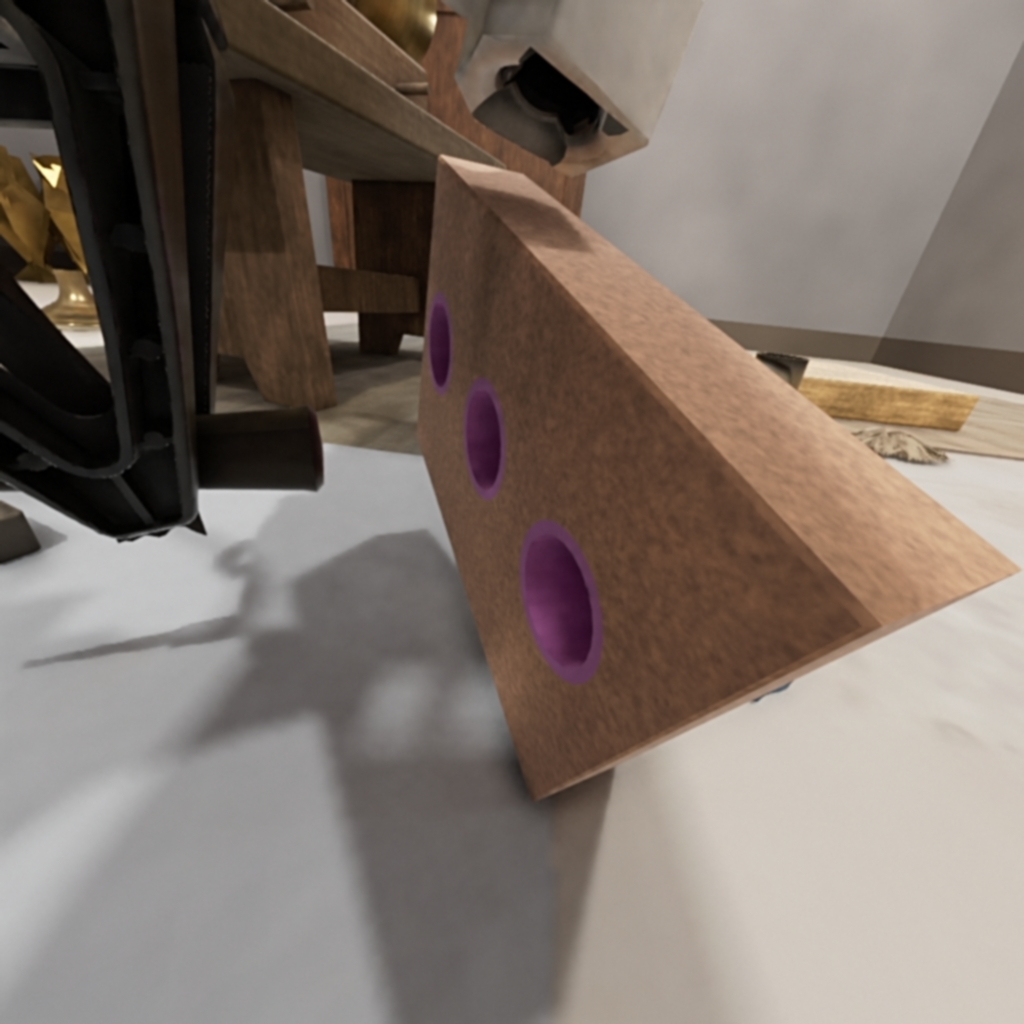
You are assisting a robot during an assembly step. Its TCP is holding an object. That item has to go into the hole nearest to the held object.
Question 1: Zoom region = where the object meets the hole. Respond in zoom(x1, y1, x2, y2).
zoom(210, 300, 730, 820)
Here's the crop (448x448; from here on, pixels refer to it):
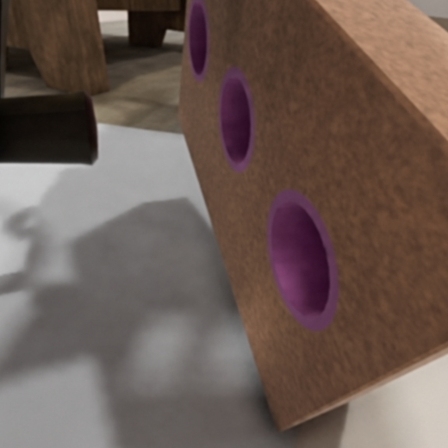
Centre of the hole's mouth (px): (234, 121)
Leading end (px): (97, 128)
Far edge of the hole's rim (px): (221, 121)
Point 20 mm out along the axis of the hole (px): (161, 124)
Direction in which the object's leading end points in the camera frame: [0.91, -0.10, 0.40]
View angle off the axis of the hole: 70°
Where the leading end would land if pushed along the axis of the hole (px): (229, 122)
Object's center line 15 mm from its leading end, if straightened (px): (28, 131)
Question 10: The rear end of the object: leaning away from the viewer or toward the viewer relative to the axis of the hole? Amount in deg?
Toward, 1°
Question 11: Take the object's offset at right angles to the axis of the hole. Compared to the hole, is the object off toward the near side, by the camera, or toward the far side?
Toward the far side, 4.5 mm.
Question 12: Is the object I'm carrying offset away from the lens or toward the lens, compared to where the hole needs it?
It's offset away from the lens.
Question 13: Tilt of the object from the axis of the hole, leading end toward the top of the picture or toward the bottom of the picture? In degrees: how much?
Down, 1°
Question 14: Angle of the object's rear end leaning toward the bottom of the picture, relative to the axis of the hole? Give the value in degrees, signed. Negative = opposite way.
-1
